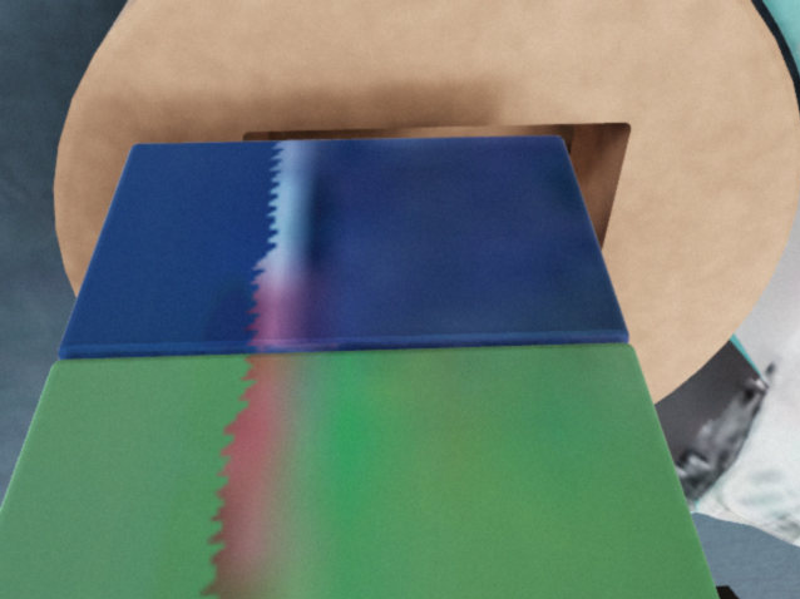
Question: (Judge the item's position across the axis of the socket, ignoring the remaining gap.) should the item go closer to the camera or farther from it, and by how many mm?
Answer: farther from the camera, 10.0 mm
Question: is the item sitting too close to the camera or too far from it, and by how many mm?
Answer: too close to the camera, 10.0 mm
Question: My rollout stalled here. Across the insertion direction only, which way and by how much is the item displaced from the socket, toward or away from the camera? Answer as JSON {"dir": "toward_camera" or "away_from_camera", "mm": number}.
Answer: {"dir": "toward_camera", "mm": 10.0}
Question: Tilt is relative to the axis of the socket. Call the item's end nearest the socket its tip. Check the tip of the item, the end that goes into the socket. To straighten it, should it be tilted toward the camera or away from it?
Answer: Away from it
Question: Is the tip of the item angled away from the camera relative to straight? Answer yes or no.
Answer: no
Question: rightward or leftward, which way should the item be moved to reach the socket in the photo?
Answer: rightward
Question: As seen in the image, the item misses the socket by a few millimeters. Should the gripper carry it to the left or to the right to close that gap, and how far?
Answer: To the right, 13.9 mm
